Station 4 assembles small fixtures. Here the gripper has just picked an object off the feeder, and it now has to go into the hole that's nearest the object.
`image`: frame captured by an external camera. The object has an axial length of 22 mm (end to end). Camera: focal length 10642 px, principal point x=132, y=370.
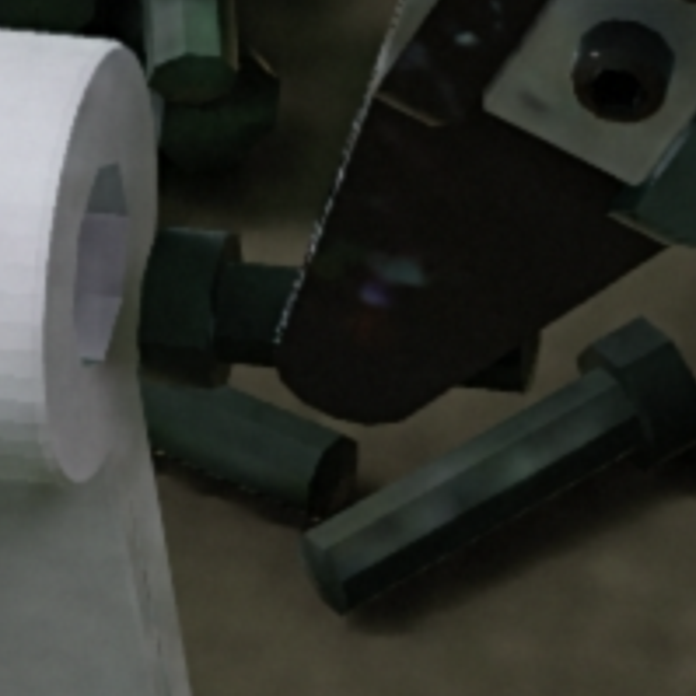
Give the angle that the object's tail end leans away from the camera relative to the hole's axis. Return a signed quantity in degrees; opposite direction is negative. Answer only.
+1

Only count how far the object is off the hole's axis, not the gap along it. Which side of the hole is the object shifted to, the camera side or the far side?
The far side, 1.7 mm.

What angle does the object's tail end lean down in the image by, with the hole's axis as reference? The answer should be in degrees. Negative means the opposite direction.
0

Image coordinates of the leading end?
x=156, y=304

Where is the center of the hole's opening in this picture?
x=100, y=264

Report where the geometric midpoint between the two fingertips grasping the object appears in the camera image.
x=320, y=379

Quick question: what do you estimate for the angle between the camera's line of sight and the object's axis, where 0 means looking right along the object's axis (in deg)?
77 degrees

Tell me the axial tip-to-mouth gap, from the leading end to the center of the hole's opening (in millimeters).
3.0 mm

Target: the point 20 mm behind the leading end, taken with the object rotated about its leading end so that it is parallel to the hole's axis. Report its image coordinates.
x=504, y=340

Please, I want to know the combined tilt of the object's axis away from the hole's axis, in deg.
1 degree
